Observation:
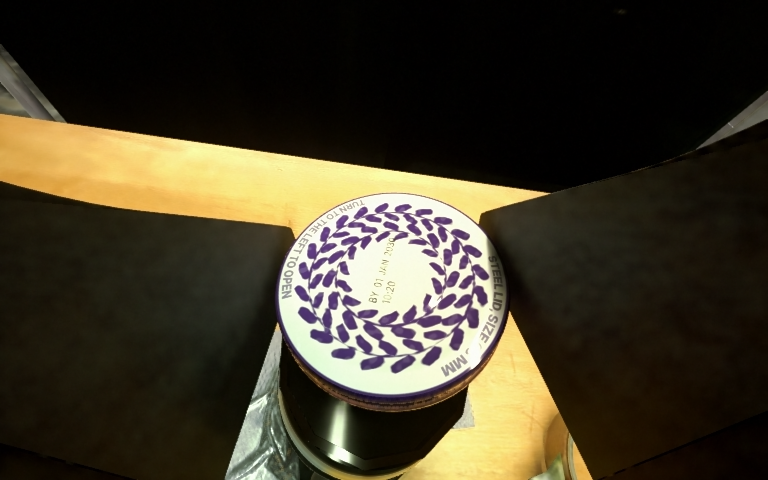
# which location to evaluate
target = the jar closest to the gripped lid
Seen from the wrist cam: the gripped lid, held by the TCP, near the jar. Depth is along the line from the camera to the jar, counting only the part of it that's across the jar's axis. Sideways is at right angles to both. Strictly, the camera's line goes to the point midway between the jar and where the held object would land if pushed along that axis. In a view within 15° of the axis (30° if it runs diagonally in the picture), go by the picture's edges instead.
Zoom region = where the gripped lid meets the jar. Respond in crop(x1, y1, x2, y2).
crop(120, 60, 540, 480)
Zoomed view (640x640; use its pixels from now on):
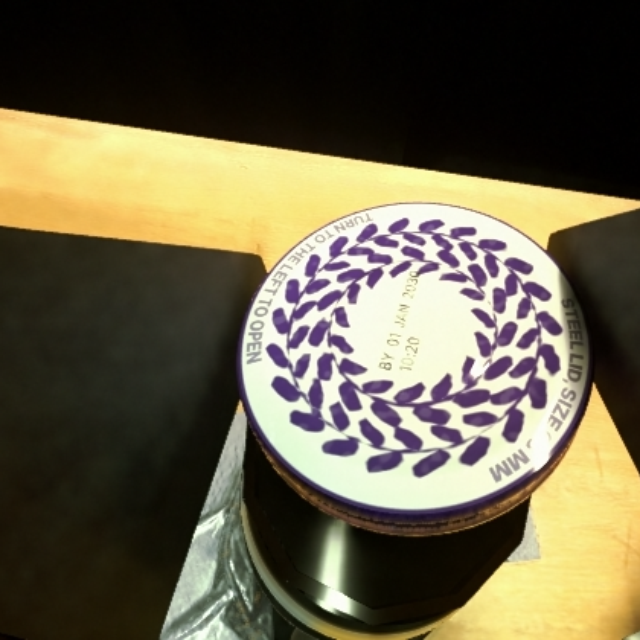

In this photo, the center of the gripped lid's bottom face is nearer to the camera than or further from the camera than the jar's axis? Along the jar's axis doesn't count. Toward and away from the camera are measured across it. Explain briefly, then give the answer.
Lower end at (413, 344), jar at (395, 436)
Gap along the axis ≈ 12.4 mm
Pushed straight on, it lands at (404, 368)
Its miss has a component of 65.7 px further from the camera
Scale that way ≈ 4.53 px/mm
Offset = 65.7 / 4.53 = 14.5 mm
=> further

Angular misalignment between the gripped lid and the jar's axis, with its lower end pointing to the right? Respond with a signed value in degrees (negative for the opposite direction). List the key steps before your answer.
Lower end at (413, 344)
10 mm back along its center line: (411, 318)
If it were straight, that would be at (422, 321)
The difference has a component of 11.2 px to the left
At about 5.46 px/mm, that's 11.2 / 5.46 = 2.1 mm
Its top leans asin(2.1 / 10) = 12° that way, so its lower end points to the right
=> +12
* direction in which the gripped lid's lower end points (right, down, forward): [0.06, 0.61, 0.79]
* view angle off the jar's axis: 16 degrees
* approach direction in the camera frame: [-0.14, 0.56, 0.82]
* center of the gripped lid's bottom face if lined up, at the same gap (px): (404, 419)
